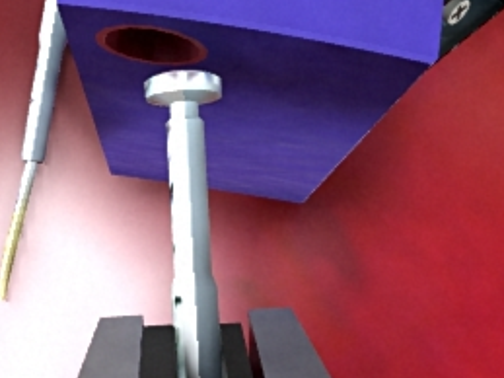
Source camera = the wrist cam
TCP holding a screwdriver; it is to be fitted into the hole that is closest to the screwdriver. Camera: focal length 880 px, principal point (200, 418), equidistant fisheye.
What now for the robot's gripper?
Swing the screwdriver's rear end 12 deg to the left and 3 deg nearer to the camera, pivoting on its leading end. Move the screwdriver 3.4 mm to the left. Then guide it straight in.
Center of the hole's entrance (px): (151, 46)
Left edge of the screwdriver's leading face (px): (144, 79)
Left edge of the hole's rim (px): (102, 39)
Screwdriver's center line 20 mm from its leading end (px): (193, 288)
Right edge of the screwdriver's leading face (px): (220, 76)
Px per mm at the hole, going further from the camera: 3.5
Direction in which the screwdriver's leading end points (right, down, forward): [-0.05, -0.99, -0.14]
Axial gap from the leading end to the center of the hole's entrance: 2.7 mm
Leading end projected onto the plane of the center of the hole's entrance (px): (186, 51)
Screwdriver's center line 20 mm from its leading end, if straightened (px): (149, 285)
